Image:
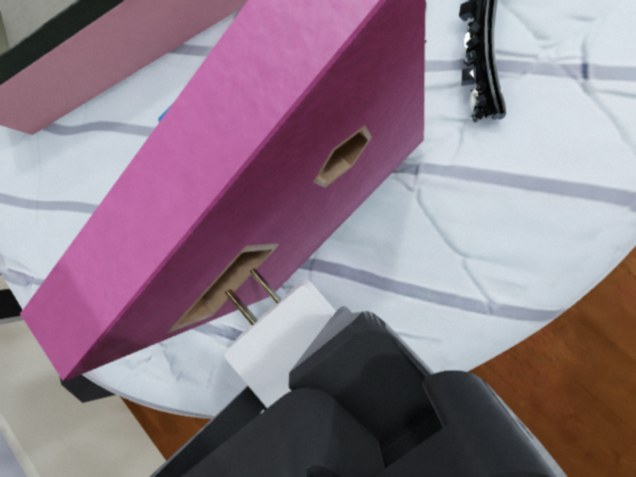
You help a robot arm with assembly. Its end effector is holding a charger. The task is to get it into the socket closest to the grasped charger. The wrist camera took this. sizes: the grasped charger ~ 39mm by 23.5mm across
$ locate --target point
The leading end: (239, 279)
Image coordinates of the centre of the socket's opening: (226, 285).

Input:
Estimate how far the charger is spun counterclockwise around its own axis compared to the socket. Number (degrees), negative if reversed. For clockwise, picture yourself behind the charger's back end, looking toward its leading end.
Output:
-15
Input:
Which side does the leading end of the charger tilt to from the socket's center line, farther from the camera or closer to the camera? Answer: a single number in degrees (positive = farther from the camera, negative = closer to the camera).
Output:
-10
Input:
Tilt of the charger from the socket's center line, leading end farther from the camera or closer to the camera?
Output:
Closer
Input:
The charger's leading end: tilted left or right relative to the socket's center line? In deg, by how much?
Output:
Left, 1°
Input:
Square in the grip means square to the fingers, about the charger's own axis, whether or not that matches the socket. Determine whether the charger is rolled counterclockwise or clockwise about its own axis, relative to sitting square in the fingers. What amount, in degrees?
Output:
Clockwise, 10°
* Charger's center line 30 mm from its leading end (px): (289, 338)
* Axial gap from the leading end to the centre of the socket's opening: 1.5 mm
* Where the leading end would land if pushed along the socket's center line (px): (237, 277)
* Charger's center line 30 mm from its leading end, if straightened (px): (289, 339)
